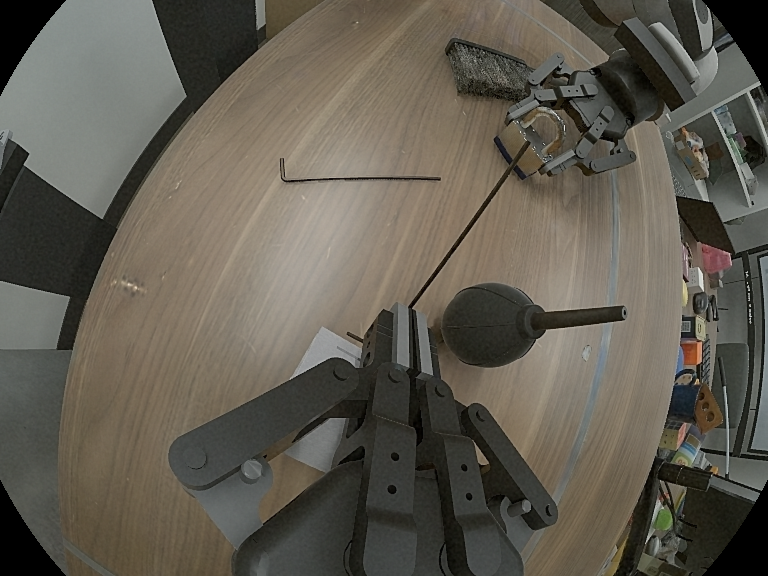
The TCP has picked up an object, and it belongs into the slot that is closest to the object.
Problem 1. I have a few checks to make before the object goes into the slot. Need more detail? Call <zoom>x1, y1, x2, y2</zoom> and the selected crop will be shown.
<zoom>280, 220, 450, 390</zoom>
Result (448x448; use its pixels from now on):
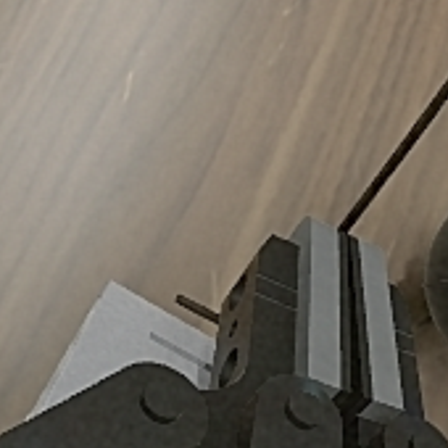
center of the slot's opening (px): x=193, y=359
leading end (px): x=216, y=324
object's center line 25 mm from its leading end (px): x=277, y=236
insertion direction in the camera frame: [-0.53, 0.79, 0.31]
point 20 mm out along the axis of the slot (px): x=247, y=283
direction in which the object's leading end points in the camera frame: [-0.47, 0.71, 0.52]
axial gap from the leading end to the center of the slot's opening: 8 mm
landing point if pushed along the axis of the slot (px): x=195, y=353
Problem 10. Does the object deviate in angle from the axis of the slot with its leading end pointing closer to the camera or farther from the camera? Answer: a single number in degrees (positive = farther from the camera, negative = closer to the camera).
14
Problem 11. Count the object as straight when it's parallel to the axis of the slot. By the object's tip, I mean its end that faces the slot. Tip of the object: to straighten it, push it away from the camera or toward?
Toward
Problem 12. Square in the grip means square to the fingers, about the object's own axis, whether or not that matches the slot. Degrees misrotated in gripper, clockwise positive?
+6°
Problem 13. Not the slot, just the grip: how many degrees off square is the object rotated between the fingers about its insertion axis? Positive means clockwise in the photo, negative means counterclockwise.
6°
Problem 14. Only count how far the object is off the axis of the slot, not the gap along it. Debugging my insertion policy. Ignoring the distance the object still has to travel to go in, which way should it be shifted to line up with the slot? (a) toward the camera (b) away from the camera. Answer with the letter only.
a
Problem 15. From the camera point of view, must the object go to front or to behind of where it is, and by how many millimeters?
To front, 2 mm
